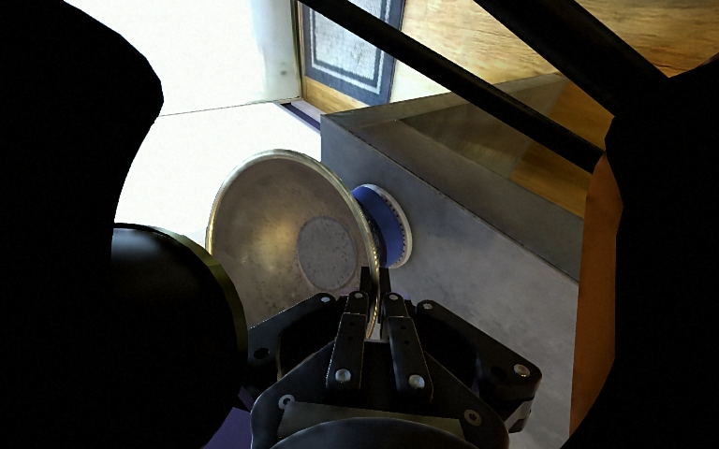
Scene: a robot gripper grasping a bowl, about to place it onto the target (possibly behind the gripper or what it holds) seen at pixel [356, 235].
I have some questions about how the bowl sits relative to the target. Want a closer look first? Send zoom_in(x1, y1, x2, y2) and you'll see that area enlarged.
zoom_in(240, 140, 410, 310)
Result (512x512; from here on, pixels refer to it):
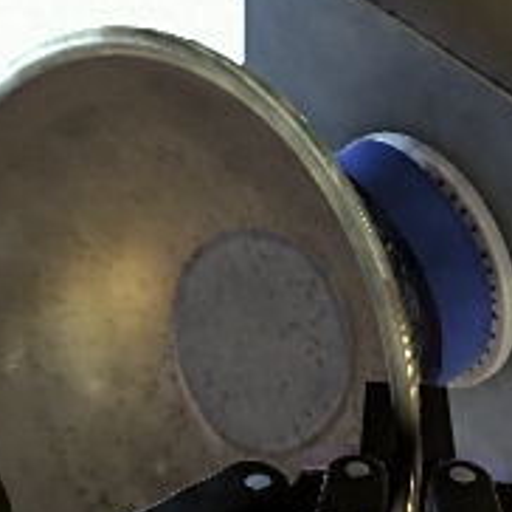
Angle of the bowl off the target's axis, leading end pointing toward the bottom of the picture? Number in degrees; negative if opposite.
7
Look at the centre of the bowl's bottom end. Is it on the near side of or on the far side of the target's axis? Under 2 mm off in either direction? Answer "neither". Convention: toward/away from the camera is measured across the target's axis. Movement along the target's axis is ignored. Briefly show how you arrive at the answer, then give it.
Leading end at [255, 337], target at [352, 289]
Gap along the axis ≈ 34.9 mm
Pushed straight on, it lands at [329, 299]
Its miss has a component of 24.9 px to the far side
Scale that way ≈ 1.24 px/mm
Offset = 24.9 / 1.24 = 20.1 mm
Final answer: far side
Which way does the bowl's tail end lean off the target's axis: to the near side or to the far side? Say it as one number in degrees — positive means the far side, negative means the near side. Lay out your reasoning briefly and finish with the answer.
If it were straight, the bowl would be seen about 69° from end-on
It's seen about 38° from end-on
Its tail end leans 69 - 38 = 31° to the near side, so its leading end points to the far side
Final answer: -31
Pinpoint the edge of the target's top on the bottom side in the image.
[412, 405]
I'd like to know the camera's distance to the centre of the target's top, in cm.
28.4 cm
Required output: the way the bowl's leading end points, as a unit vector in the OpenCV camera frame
[0.49, -0.08, 0.87]
